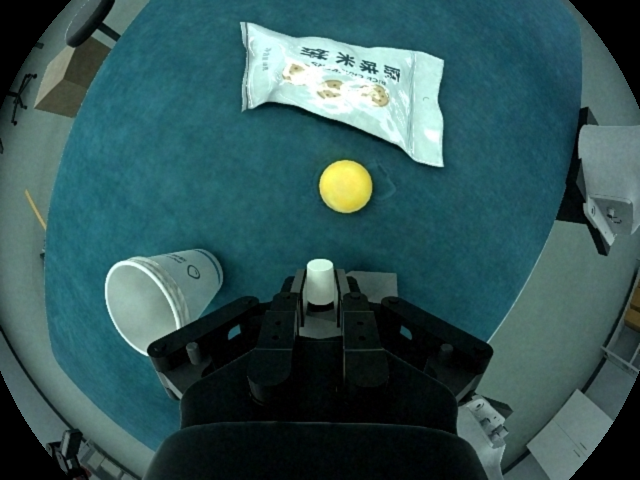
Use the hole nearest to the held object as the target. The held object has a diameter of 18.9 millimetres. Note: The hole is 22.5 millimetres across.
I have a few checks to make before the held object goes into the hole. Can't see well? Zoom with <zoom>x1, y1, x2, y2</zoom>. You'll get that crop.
<zoom>260, 230, 360, 330</zoom>
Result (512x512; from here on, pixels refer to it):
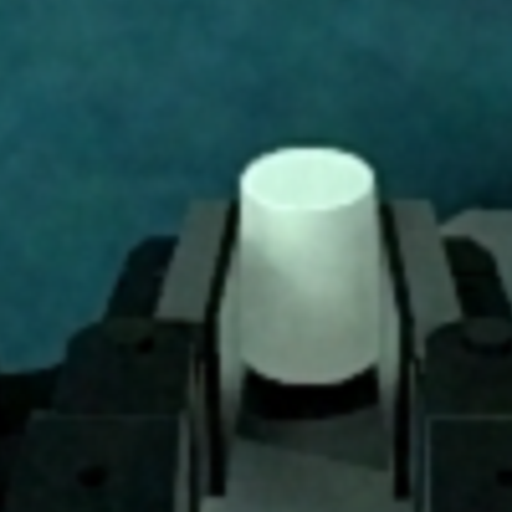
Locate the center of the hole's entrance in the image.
(319, 382)
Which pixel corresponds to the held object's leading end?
(310, 341)
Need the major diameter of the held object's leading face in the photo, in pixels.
146 px
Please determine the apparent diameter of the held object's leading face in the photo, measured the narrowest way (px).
85 px
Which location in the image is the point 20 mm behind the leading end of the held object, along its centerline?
(308, 208)
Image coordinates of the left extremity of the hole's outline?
(234, 394)
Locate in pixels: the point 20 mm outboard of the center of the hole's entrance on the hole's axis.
(297, 239)
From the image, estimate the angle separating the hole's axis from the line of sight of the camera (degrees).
66°
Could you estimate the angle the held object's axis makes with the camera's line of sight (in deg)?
54°
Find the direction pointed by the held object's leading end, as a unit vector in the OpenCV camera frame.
[0.01, 0.92, 0.38]
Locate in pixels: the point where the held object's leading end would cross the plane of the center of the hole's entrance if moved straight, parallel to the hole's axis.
(316, 383)
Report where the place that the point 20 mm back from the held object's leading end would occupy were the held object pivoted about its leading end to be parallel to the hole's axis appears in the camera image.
(288, 194)
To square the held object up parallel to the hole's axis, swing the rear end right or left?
Left
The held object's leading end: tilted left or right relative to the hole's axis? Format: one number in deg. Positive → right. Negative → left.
-6
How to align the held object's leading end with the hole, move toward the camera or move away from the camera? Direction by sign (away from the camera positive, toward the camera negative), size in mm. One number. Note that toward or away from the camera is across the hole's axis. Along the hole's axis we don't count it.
+0.1
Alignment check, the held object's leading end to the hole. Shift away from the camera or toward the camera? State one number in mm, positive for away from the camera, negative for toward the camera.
+0.1
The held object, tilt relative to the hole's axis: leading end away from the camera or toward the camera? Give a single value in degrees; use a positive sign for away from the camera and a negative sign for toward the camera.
+14
